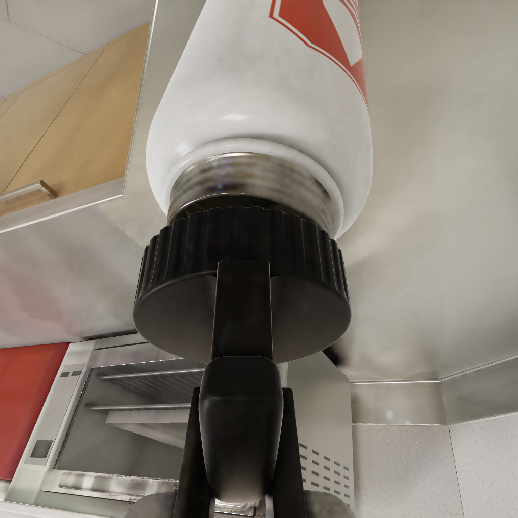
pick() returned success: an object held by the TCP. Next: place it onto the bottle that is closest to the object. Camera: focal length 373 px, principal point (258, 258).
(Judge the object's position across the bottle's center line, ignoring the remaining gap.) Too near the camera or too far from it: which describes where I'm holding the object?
Too far from it.
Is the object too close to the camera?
No.
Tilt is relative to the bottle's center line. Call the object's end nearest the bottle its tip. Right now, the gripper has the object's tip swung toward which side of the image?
Left
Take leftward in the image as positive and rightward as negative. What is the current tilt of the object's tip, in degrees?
7°
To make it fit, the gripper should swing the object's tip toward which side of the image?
Right
